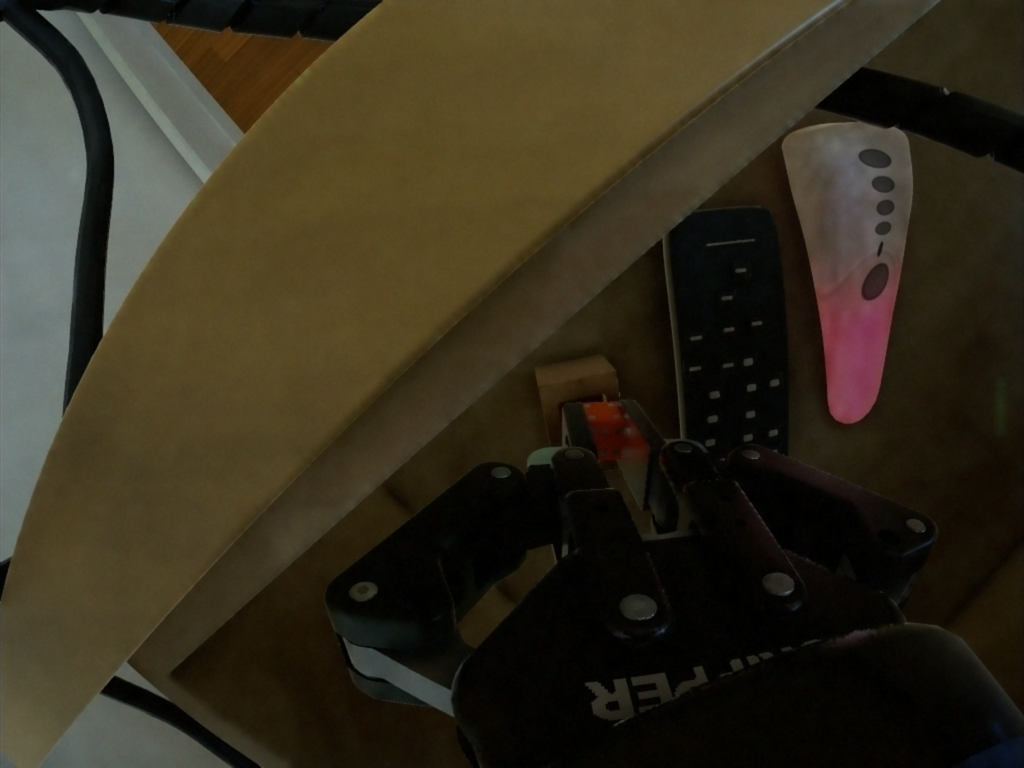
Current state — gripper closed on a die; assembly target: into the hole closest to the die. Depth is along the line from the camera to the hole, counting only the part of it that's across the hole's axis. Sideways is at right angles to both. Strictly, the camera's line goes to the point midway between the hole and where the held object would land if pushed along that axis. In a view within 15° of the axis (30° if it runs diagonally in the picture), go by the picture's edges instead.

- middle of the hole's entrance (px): (585, 420)
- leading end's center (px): (595, 420)
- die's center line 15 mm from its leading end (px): (604, 442)
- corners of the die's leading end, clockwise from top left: (575, 401), (618, 400), (615, 437), (573, 439)
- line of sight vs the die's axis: 31 degrees
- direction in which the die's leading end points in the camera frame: [-0.04, -0.41, 0.91]
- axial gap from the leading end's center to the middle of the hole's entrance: 3.7 mm
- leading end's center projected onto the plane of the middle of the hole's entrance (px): (594, 416)
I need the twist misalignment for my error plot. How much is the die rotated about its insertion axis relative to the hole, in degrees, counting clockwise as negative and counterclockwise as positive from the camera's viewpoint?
-11°
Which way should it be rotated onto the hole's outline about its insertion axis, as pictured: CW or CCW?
CCW
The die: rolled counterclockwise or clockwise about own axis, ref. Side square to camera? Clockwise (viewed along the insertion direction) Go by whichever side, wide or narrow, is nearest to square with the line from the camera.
clockwise
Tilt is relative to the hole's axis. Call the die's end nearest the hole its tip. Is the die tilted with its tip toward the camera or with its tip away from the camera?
It's tilted 9° with its tip toward the camera.
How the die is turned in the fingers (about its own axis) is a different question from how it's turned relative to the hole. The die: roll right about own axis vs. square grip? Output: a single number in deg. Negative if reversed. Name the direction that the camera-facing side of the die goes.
1
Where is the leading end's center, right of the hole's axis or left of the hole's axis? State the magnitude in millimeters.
right, 3.5 mm
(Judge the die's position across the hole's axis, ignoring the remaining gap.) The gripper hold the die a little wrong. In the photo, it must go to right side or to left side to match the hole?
Left side
